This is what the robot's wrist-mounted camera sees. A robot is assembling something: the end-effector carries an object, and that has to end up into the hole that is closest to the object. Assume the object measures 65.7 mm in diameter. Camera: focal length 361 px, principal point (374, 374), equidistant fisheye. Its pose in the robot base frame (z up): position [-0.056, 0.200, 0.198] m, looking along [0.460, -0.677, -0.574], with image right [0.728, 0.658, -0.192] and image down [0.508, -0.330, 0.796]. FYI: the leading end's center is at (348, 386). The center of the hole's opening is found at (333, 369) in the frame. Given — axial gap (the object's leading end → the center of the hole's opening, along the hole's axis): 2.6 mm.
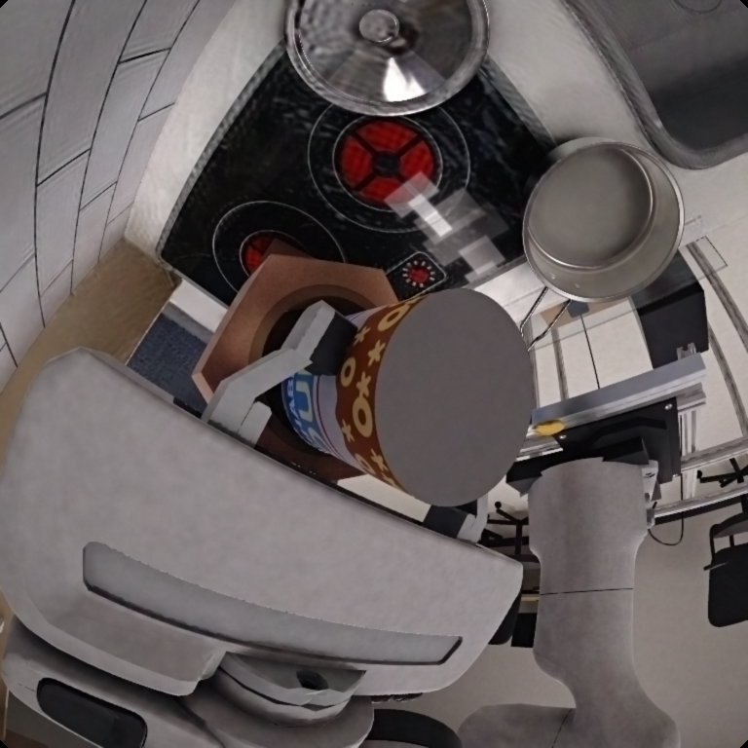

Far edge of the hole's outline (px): (394, 367)
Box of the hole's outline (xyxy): [260, 295, 394, 444]
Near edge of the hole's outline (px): (260, 372)
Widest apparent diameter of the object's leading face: 138 px
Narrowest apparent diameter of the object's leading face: 124 px
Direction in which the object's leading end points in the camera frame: [-0.50, -0.02, 0.87]
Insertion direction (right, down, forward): [-0.55, 0.03, 0.83]
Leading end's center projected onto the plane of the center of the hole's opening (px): (345, 386)
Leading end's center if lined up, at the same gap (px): (336, 369)
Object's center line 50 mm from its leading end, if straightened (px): (417, 385)
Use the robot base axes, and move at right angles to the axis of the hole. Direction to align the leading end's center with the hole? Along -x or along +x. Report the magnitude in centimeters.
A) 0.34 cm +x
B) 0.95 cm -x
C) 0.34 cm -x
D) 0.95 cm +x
B
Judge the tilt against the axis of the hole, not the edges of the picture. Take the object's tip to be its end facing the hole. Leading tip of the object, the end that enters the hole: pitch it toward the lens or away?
Toward the lens
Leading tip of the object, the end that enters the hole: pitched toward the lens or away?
Away
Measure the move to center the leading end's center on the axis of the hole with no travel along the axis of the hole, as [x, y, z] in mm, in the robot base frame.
[-9.5, 1.3, -3.4]
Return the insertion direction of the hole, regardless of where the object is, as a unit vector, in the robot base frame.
[0.00, -0.94, -0.35]
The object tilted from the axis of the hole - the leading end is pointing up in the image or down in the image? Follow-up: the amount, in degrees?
Up, 3°
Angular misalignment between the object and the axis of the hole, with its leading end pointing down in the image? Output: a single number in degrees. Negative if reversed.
-3
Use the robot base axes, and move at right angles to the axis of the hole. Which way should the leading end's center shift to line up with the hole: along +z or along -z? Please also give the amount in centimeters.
-z, 0.34 cm
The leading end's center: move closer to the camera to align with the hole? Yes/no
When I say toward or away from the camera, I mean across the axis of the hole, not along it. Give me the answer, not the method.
Yes
